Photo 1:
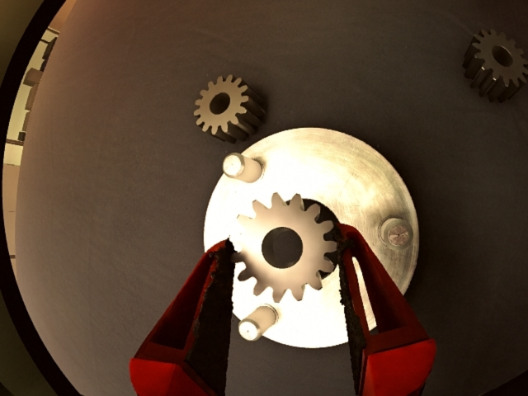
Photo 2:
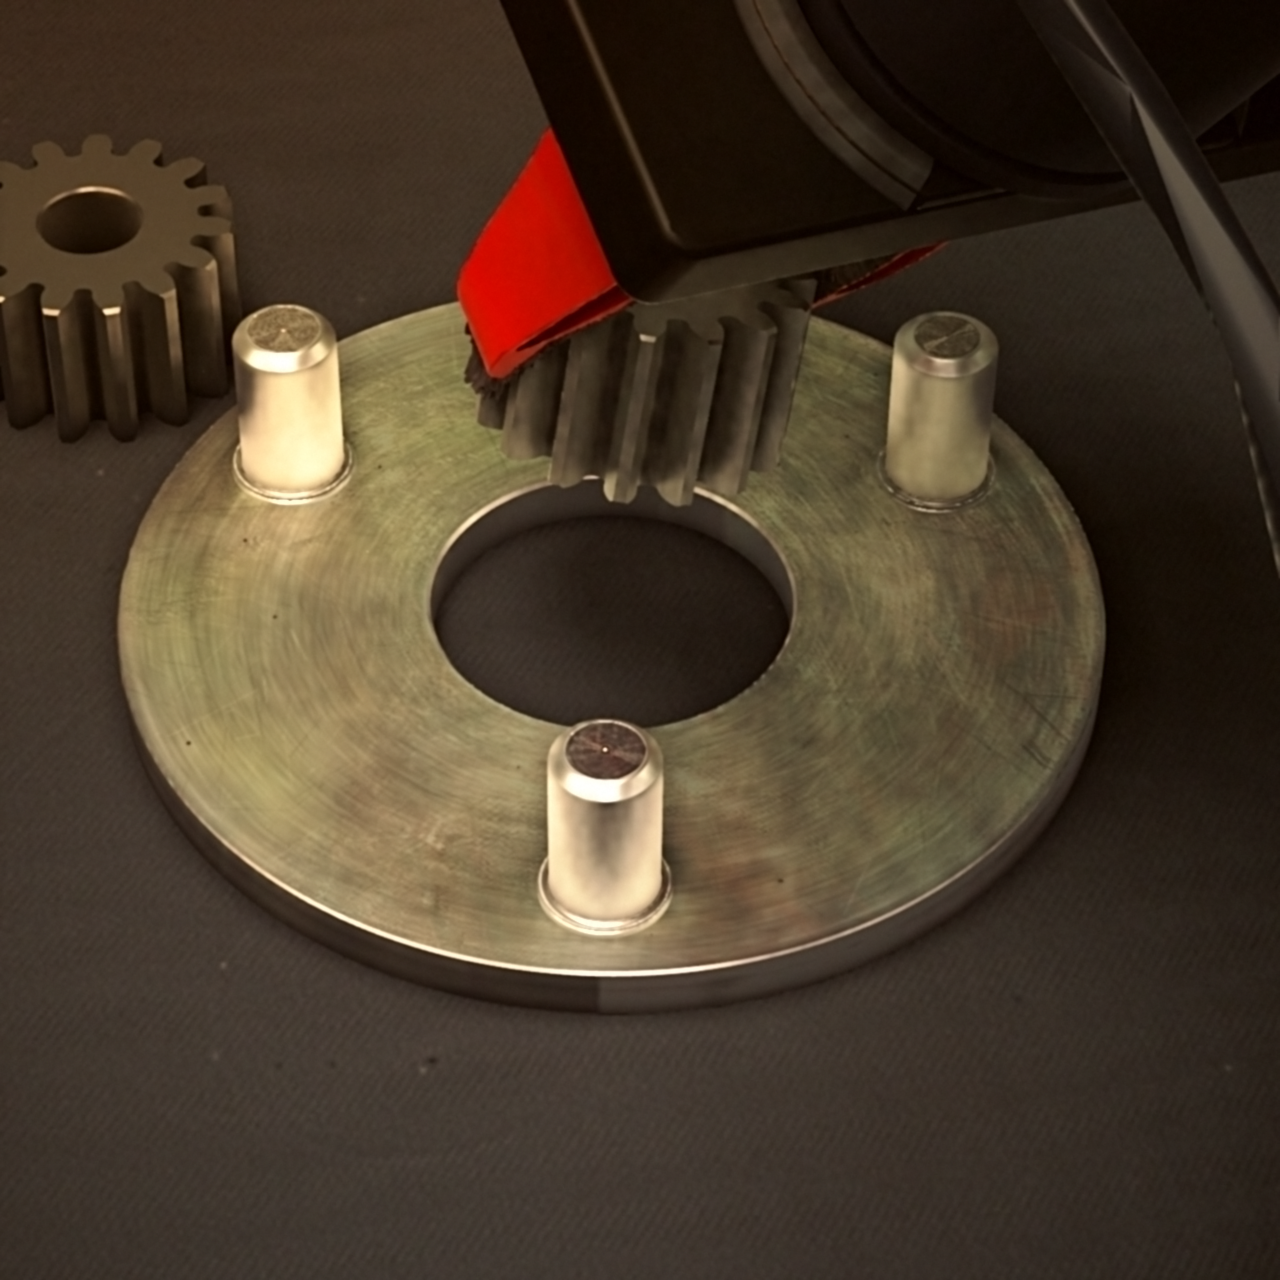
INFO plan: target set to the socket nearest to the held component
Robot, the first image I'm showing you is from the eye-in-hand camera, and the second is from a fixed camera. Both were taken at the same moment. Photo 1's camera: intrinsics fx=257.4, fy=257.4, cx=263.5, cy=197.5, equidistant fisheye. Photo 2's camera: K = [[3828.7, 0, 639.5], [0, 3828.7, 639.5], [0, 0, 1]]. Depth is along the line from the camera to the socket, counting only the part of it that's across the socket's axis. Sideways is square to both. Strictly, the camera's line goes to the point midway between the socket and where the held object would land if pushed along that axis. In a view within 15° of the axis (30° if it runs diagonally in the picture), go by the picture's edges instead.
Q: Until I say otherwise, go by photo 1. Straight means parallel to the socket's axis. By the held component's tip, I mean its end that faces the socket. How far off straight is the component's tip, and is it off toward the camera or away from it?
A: 13°, away from the camera
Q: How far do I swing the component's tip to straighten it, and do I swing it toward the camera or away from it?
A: 13°, toward the camera
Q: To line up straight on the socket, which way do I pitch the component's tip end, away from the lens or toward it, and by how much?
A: Toward the lens, 13°
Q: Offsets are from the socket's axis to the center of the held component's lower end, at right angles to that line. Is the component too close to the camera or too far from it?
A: Too close
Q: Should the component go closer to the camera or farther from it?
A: Farther
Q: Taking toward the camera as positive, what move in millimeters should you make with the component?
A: -2.8 mm
